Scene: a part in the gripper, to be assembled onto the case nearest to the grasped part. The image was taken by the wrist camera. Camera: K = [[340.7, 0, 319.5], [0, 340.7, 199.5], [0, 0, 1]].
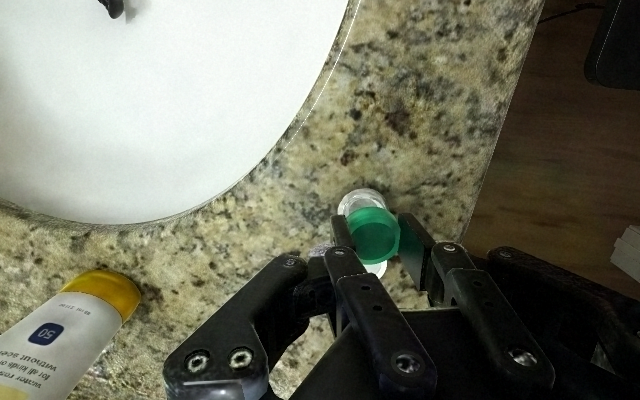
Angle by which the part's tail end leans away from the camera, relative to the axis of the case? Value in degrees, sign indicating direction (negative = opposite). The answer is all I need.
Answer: 8

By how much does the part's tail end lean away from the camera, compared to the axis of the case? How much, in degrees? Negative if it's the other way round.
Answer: 8

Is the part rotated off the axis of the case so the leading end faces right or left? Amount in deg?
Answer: Left, 3°

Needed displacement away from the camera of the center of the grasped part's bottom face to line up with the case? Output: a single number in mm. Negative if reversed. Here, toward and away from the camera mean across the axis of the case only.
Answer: 5

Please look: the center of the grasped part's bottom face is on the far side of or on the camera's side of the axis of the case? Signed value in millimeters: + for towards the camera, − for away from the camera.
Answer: 5
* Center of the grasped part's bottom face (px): (368, 231)
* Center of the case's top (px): (364, 216)
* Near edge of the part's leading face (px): (363, 207)
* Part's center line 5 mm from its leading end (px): (370, 237)
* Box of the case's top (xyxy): [342, 196, 386, 236]
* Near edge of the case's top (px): (360, 196)
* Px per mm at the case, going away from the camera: 1.5
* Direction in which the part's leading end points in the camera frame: [-0.06, -0.50, 0.86]
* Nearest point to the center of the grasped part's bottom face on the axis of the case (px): (369, 240)
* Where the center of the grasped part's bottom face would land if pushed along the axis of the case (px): (363, 209)
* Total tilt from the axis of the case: 9°
